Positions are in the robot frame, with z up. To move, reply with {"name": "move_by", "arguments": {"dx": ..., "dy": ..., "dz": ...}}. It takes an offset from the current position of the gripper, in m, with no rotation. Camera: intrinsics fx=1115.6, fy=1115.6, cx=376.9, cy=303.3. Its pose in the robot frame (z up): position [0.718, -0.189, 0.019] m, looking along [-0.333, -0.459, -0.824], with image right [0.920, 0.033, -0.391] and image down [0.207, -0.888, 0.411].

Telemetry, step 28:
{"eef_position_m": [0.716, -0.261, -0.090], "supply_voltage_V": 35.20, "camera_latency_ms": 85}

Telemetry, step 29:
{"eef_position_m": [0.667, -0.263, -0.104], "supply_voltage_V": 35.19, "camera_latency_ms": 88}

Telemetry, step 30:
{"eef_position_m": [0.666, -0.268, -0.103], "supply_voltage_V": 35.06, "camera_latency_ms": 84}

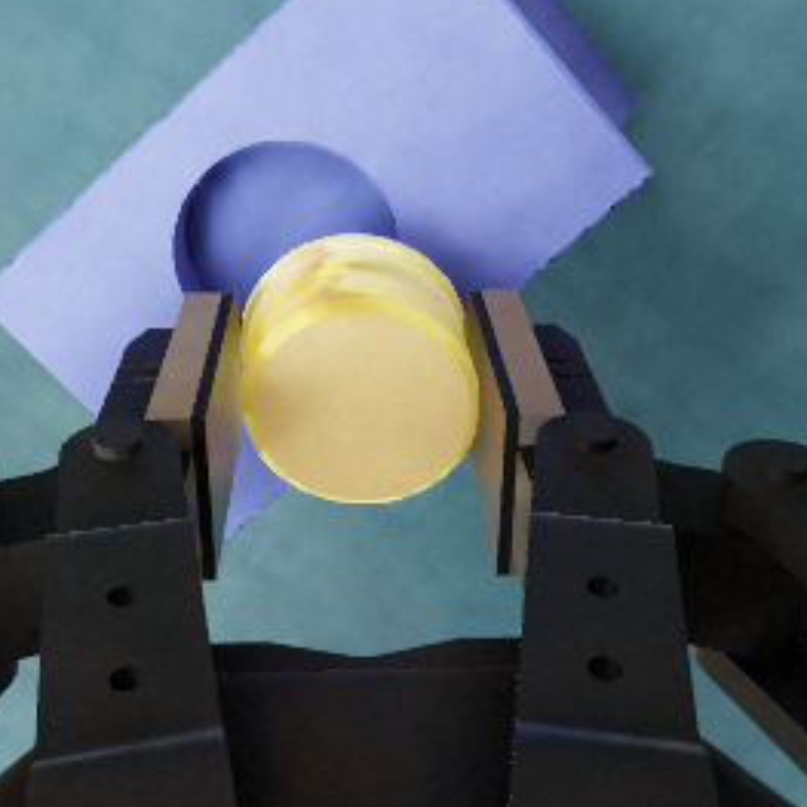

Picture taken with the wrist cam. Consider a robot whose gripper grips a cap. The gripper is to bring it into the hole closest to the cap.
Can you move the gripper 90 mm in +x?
{"name": "move_by", "arguments": {"dx": 0.090, "dy": 0.000, "dz": 0.000}}
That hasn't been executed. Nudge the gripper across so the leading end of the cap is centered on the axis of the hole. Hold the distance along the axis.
{"name": "move_by", "arguments": {"dx": -0.011, "dy": 0.010, "dz": 0.002}}
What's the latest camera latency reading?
84 ms
